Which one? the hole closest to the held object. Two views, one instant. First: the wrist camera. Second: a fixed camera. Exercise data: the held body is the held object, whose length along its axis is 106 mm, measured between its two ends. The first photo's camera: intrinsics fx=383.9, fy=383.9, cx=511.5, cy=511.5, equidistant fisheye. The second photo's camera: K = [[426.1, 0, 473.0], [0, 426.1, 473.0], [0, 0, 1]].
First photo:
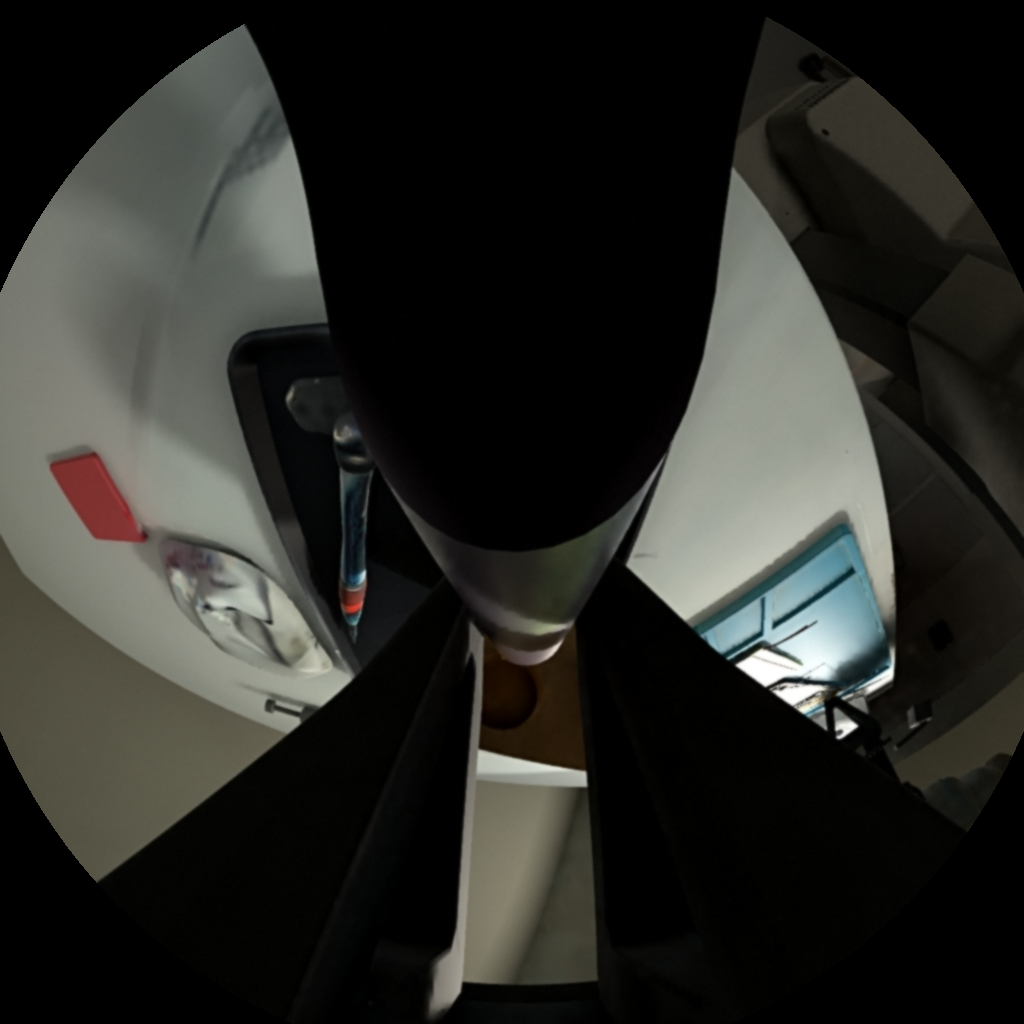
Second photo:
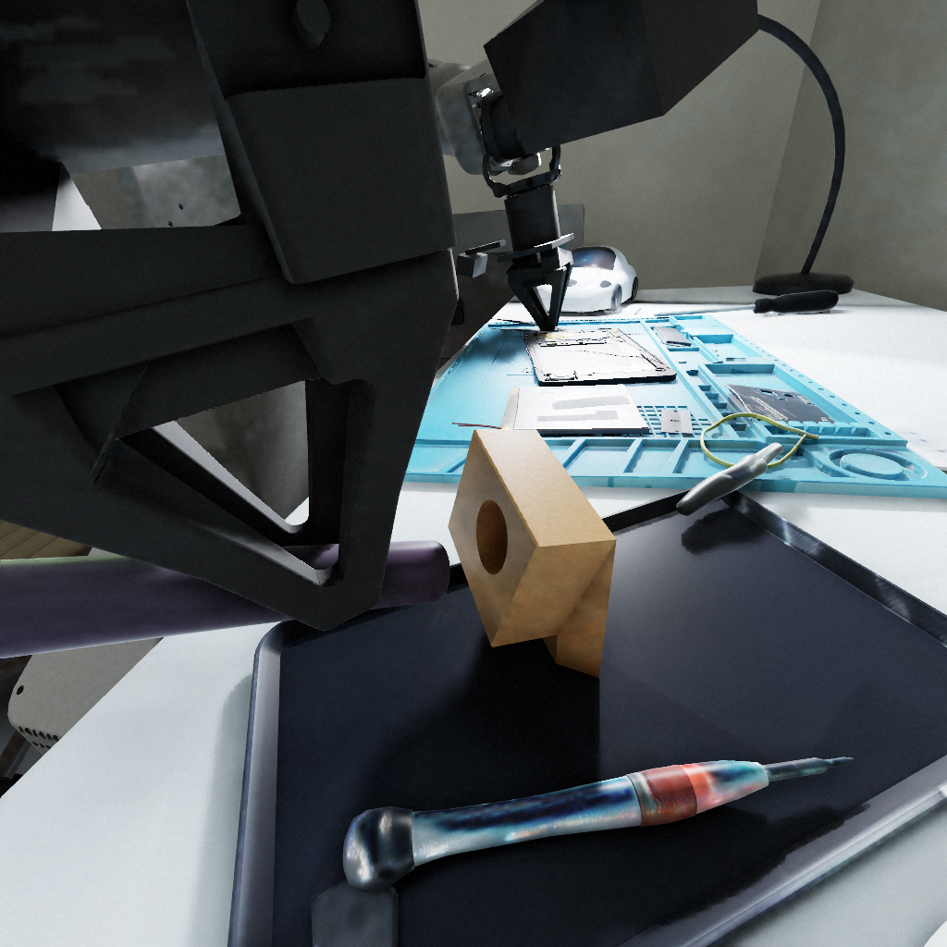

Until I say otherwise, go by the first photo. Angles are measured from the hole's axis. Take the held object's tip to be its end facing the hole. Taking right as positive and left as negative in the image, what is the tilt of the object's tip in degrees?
7.4°
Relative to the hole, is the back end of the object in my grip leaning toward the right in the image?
No
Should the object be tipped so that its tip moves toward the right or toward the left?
Its tip should move toward the left.
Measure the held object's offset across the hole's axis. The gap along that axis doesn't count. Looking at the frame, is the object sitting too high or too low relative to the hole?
Too high
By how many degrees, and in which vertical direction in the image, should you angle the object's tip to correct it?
6.9° down
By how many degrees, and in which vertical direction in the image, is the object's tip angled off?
6.9° up
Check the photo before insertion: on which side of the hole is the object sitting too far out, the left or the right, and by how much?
The right, 4.6 mm
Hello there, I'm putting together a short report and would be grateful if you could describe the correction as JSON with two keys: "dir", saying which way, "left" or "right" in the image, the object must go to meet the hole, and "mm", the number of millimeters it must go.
{"dir": "left", "mm": 4.6}
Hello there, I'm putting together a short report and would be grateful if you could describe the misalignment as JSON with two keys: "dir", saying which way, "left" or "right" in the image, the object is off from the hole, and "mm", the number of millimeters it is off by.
{"dir": "right", "mm": 4.6}
